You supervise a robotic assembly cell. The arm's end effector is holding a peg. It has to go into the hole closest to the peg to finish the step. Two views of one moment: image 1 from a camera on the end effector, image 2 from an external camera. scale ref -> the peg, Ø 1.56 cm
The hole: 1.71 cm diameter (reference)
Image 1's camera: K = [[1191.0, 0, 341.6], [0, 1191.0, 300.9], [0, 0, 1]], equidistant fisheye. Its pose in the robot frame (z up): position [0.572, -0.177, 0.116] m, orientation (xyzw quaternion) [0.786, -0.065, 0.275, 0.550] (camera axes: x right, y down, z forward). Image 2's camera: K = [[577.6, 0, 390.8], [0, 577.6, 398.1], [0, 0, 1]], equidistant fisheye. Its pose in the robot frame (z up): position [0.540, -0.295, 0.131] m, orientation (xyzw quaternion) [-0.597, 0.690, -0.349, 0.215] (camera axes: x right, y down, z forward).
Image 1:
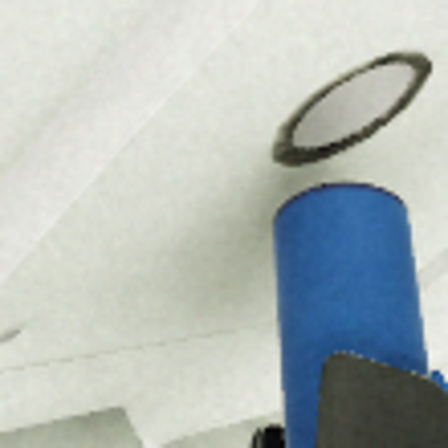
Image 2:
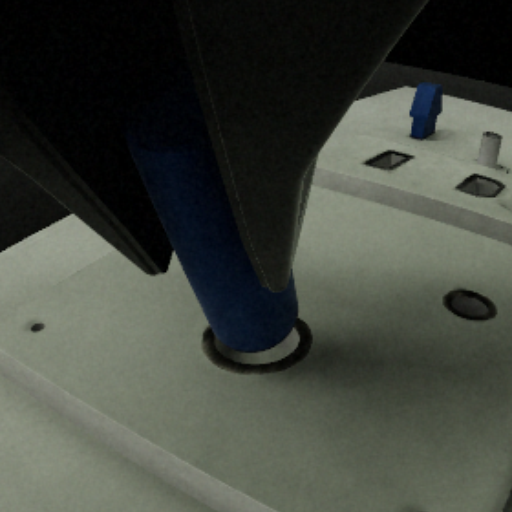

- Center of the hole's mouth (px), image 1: x=354, y=109
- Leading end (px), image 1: x=340, y=219
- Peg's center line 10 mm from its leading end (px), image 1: x=347, y=294
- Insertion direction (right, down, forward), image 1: [-0.50, -0.83, 0.25]
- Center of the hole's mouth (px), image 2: x=257, y=337
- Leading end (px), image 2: x=254, y=312
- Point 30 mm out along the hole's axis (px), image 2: x=255, y=196
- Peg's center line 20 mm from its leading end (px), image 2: x=233, y=248
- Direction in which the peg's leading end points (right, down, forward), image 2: [-0.06, 0.33, 0.94]
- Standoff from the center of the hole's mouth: 12.2 mm
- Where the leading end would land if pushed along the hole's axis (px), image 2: x=255, y=367
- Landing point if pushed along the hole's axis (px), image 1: x=288, y=135
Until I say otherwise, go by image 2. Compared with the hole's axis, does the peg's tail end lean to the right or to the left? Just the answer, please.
Left
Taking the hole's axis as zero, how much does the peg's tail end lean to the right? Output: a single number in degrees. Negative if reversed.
-8
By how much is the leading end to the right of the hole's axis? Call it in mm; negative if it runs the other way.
-0.4
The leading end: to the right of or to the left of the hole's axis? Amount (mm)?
0.4 mm left
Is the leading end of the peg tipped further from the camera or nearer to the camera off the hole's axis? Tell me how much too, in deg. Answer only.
28 degrees further
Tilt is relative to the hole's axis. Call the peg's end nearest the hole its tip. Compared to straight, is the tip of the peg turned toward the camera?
No
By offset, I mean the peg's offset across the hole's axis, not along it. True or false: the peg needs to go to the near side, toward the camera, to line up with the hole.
False
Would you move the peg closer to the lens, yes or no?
No
